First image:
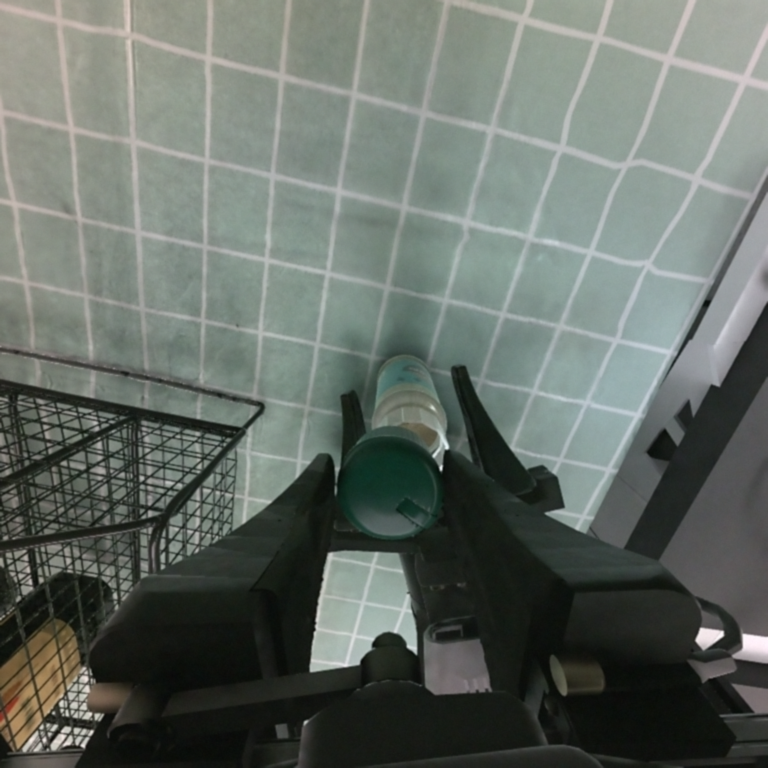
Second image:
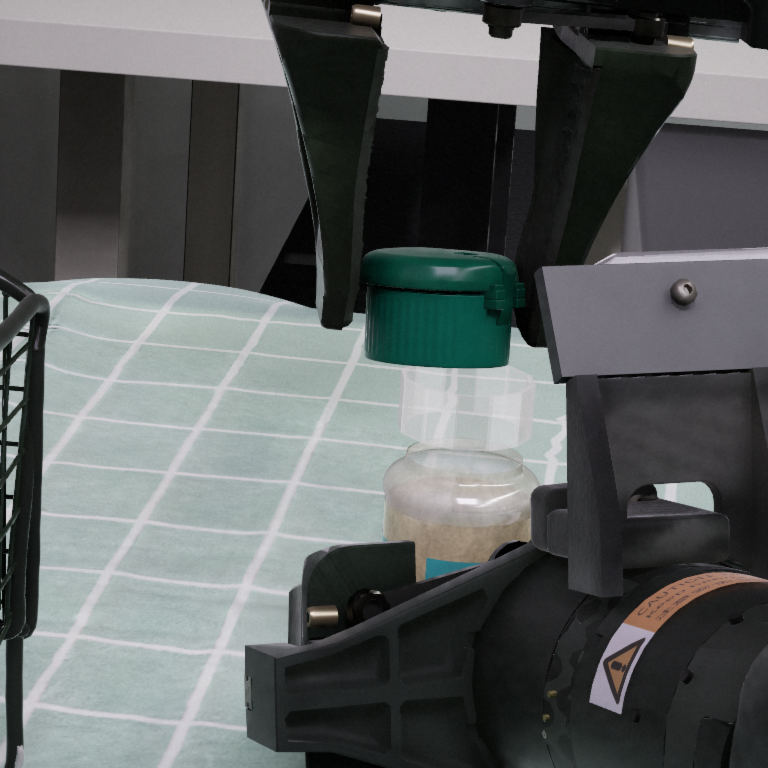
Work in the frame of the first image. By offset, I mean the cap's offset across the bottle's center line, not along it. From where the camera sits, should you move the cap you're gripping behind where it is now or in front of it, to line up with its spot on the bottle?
In front
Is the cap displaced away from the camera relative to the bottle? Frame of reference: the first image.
Yes
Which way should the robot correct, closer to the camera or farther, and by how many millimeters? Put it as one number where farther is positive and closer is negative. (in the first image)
-2 mm
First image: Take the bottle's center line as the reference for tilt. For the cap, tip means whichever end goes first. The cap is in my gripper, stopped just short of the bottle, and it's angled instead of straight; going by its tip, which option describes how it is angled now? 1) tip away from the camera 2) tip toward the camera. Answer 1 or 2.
1
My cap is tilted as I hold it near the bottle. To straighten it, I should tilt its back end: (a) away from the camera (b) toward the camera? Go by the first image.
a
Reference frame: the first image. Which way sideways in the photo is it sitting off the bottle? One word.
left
